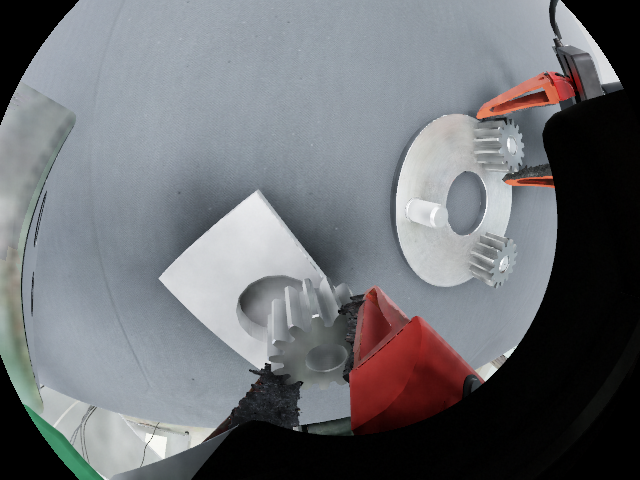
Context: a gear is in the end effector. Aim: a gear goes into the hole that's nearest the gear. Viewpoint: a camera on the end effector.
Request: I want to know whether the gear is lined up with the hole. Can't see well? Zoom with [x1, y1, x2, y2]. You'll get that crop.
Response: [190, 180, 420, 410]
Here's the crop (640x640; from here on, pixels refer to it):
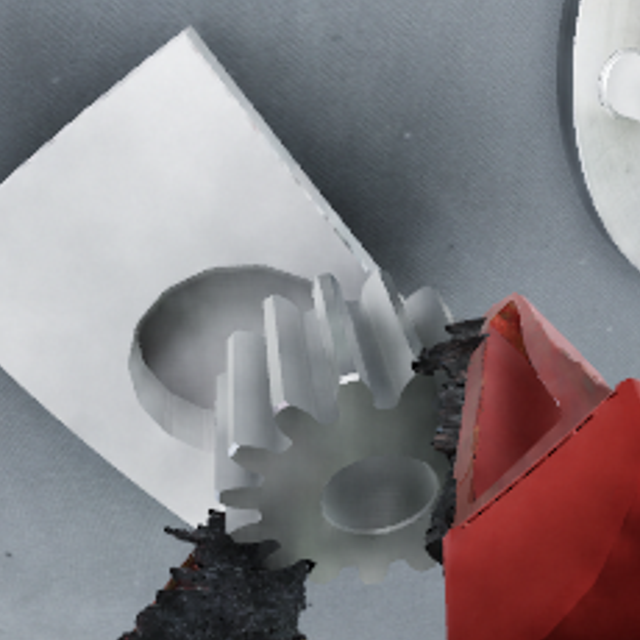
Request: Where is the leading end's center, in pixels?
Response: (349,383)
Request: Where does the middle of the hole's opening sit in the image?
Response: (243,369)
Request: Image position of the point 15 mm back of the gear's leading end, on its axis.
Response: (366,446)
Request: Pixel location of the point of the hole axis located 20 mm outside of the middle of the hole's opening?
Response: (253,434)
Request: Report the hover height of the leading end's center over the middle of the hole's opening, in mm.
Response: 19
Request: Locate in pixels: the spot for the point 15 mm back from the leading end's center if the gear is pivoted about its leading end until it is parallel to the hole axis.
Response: (372,440)
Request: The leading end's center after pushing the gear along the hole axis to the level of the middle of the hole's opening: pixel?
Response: (327,326)
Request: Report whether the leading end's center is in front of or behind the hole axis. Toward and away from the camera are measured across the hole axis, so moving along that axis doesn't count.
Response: in front
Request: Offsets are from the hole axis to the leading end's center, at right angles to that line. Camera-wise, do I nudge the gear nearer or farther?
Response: farther
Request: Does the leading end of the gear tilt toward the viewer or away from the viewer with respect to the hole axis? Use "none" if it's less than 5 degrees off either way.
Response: none
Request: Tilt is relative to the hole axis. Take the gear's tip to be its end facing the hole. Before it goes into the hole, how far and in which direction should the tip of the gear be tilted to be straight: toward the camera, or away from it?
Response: 3° away from the camera
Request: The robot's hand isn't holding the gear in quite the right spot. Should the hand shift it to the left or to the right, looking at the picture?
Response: It should shift it to the left.
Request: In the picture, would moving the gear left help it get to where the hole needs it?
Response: Yes
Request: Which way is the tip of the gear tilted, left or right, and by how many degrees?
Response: Right, 4 degrees
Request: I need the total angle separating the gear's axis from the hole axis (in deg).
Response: 5
